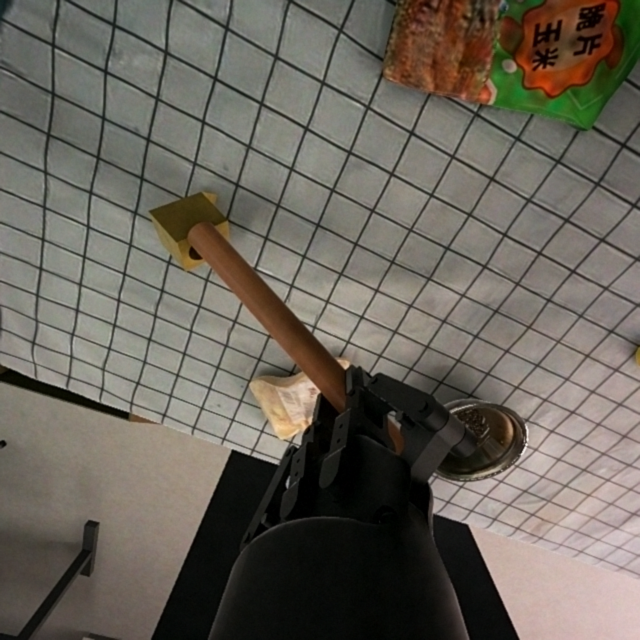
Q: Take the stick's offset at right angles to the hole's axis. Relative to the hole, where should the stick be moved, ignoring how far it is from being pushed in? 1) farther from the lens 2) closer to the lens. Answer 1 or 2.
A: 1
